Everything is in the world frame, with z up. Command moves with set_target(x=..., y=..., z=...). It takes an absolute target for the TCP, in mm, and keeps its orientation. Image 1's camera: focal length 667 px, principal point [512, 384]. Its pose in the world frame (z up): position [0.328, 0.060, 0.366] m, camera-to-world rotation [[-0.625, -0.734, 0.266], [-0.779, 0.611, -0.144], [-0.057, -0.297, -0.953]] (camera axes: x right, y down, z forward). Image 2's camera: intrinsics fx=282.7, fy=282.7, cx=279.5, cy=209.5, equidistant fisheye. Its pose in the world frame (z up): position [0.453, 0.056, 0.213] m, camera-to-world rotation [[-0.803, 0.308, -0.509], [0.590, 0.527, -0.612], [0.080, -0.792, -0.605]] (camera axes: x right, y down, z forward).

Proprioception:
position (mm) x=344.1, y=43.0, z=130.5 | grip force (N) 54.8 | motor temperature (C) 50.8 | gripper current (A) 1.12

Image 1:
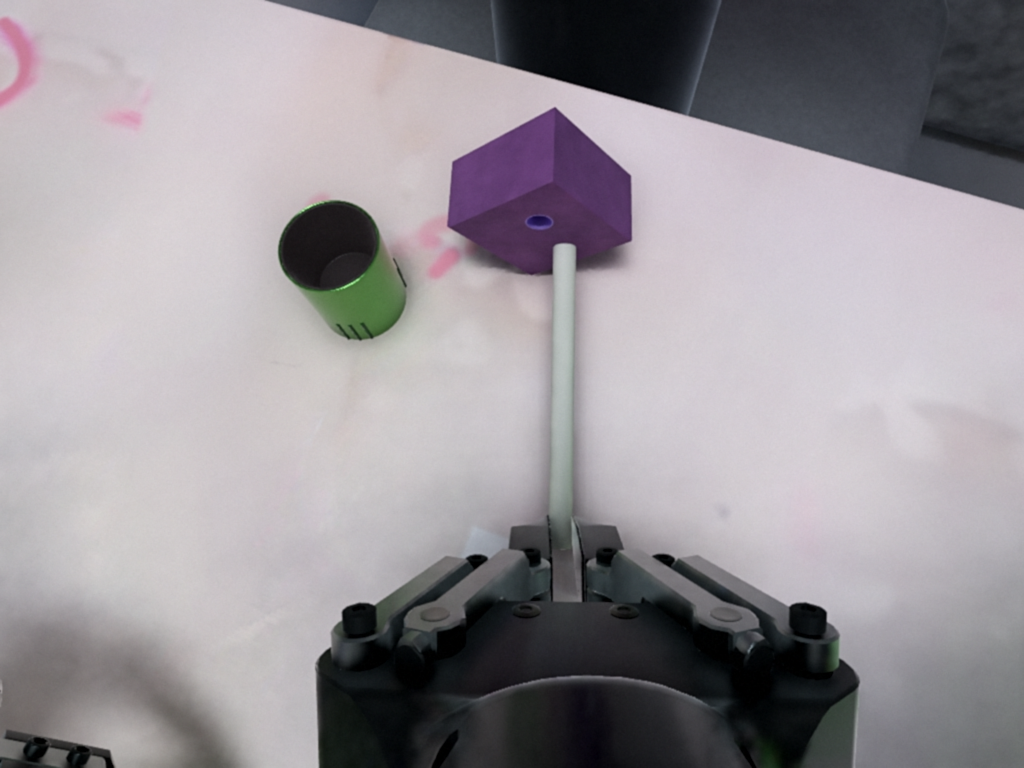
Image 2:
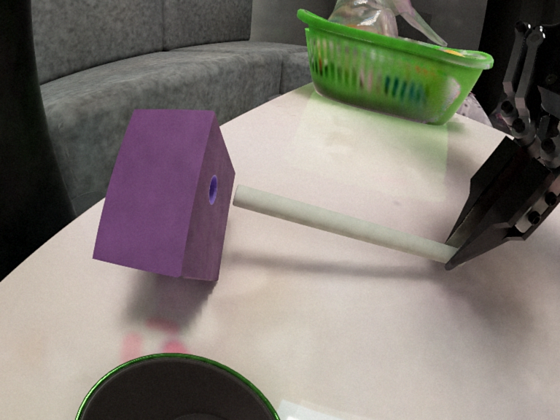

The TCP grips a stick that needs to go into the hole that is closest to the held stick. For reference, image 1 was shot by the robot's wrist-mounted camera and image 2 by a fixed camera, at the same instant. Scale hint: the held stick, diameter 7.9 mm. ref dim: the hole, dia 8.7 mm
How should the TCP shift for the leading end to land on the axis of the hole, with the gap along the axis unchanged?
set_target(x=350.0, y=49.7, z=137.7)
